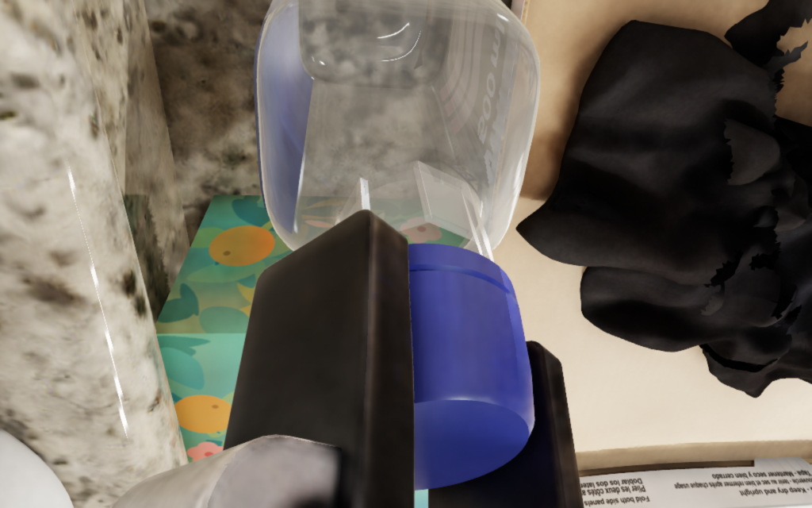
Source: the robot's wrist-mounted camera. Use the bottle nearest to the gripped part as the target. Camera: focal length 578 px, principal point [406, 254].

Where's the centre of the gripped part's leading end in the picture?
[408, 312]
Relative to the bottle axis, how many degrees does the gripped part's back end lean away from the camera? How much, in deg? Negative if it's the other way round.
11
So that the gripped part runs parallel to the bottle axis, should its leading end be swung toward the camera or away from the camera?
Away
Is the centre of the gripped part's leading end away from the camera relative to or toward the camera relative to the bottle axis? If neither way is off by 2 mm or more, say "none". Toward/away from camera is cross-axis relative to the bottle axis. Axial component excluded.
none
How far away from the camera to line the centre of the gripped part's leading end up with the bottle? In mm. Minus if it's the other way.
-0.4
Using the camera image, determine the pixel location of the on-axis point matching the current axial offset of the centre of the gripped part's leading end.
[423, 307]
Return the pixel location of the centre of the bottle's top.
[418, 285]
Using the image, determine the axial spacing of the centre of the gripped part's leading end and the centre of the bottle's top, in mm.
5.3 mm
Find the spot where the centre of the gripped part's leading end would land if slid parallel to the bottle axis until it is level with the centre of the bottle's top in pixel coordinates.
[405, 289]
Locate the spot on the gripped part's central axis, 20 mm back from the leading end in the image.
[427, 439]
